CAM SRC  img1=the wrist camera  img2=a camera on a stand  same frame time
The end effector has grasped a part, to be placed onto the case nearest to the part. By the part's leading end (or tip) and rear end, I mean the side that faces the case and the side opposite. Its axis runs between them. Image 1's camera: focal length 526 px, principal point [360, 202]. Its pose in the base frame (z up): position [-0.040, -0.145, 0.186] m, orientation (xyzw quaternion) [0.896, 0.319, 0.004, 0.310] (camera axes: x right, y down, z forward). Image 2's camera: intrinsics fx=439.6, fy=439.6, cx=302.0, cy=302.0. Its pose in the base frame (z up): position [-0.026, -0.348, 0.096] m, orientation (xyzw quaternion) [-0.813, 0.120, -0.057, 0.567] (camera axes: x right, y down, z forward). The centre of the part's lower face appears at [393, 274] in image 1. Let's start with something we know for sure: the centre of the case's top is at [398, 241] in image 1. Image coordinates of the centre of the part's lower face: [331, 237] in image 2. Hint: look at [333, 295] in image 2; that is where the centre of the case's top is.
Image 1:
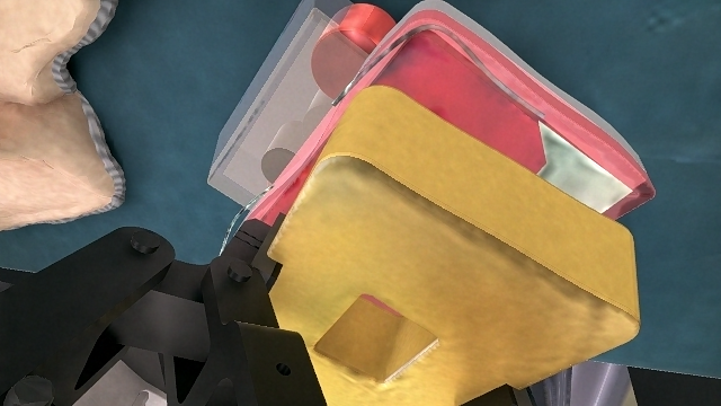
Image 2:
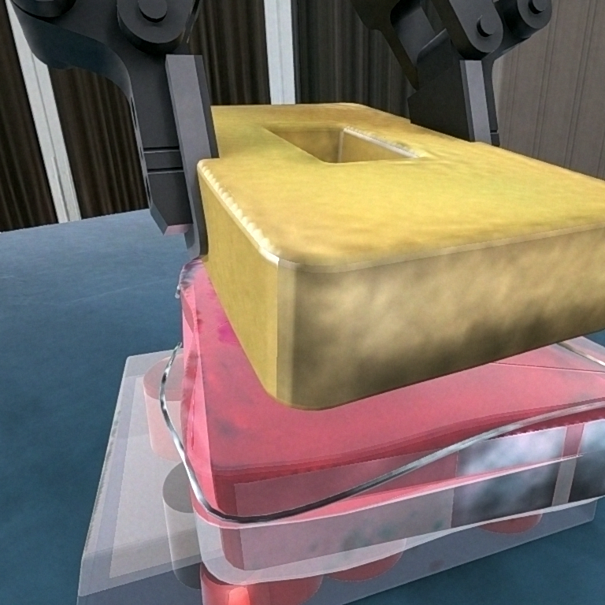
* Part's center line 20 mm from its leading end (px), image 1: [375, 332]
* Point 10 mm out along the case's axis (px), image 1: [394, 261]
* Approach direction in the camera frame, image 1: [0.19, -0.56, 0.81]
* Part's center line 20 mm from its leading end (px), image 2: [337, 161]
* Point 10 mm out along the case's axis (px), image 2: [332, 261]
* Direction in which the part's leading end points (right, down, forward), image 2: [-0.04, 0.85, 0.53]
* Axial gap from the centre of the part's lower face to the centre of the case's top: 16 mm
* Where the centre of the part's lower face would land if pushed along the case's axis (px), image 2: [332, 294]
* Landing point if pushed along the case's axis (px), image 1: [400, 240]

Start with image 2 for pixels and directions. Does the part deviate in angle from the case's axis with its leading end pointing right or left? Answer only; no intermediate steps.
Left

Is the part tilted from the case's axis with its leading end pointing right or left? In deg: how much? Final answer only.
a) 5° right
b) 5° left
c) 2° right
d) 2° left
b

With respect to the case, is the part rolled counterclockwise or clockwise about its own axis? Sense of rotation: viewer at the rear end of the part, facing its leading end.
Counterclockwise

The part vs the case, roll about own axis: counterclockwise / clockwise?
Counterclockwise

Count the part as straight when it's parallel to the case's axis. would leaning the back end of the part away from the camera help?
yes

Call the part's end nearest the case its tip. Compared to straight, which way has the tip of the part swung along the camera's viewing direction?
Away from the camera

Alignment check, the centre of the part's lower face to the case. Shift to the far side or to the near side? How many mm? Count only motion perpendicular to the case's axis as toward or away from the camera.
Near side, 1 mm

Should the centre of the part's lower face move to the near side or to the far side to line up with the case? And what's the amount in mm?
Near side, 1 mm

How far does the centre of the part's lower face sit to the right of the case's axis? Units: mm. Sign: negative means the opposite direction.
0

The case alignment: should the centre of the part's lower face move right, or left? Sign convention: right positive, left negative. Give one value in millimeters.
0

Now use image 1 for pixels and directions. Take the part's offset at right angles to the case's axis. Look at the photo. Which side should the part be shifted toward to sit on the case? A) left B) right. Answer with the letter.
A

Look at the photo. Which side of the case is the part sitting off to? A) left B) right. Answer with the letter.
B
